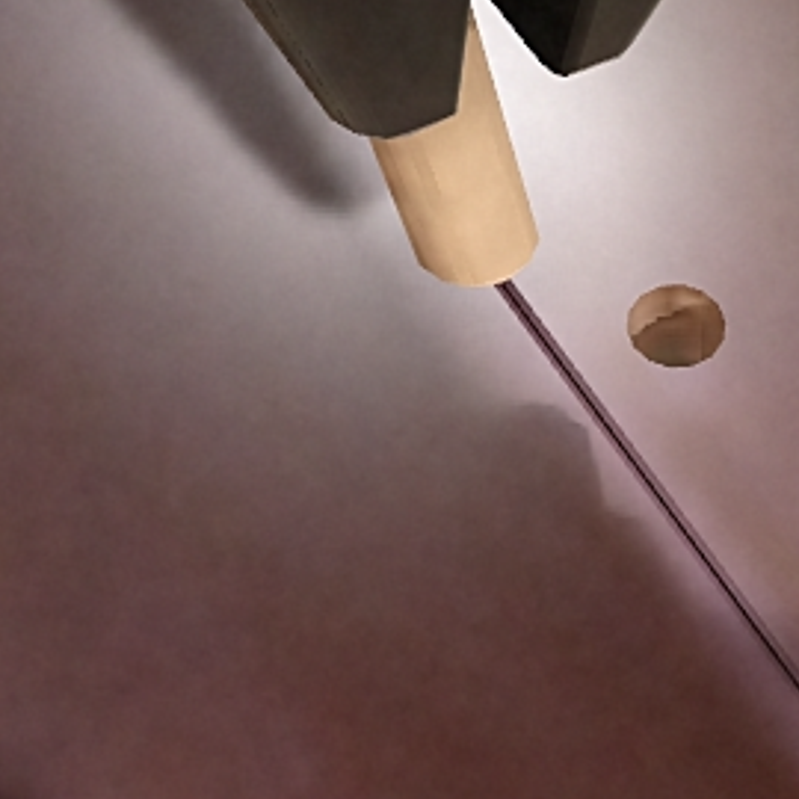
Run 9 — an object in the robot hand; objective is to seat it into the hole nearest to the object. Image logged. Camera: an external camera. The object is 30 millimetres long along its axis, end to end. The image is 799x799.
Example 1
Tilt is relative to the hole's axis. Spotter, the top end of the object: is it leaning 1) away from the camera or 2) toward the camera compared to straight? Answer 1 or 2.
1
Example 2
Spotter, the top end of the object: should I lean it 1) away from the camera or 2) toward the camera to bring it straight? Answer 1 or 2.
2
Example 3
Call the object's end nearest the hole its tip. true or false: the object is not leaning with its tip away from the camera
true
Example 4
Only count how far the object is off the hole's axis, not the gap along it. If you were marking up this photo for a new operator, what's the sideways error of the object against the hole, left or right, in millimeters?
Left, 9.2 mm
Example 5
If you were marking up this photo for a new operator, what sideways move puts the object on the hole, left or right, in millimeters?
Right, 9.2 mm
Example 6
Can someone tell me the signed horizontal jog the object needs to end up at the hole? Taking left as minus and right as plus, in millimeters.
+9.2 mm
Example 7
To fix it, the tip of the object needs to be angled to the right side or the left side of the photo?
It needs to be angled to the left side.
